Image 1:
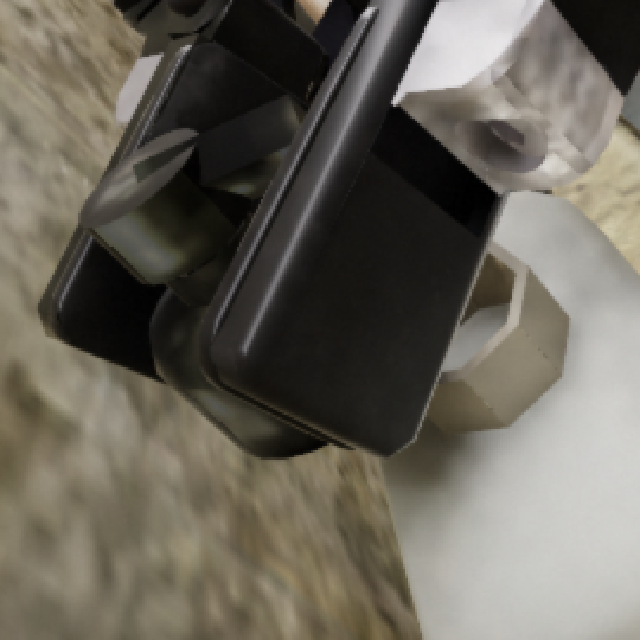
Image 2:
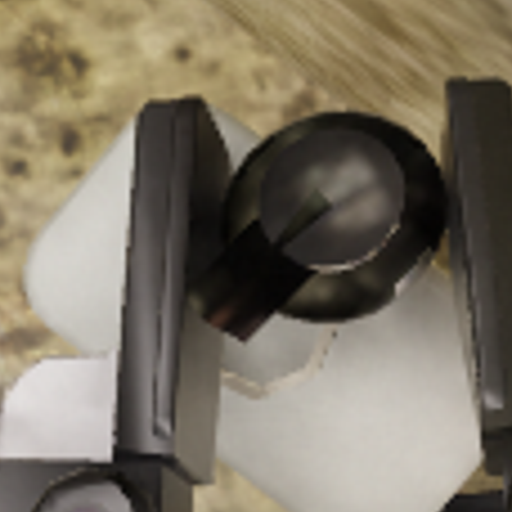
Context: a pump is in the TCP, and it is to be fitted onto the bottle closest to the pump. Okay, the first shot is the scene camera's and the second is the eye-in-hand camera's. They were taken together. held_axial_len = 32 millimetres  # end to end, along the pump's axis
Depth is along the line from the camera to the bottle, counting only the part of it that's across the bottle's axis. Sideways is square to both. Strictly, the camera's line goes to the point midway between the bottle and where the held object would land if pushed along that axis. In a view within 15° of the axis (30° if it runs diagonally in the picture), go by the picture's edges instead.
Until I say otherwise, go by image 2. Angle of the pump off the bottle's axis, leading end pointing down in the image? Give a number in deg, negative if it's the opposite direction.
-1
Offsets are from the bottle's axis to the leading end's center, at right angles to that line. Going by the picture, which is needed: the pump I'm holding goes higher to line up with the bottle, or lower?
lower
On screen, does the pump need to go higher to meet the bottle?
No
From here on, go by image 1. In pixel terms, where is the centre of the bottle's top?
x=449, y=312
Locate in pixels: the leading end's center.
x=324, y=367
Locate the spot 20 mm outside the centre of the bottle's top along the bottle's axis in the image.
x=339, y=189
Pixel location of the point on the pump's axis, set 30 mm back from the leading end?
x=138, y=179
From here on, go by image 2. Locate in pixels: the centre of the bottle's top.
x=257, y=318
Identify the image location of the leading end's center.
x=336, y=225
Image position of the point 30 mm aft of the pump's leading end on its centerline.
x=330, y=196
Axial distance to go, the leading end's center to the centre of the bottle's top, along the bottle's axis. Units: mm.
3.0 mm
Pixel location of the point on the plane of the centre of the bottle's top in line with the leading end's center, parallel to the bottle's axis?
x=336, y=228
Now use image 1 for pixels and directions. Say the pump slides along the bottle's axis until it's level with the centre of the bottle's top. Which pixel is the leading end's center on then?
x=340, y=383
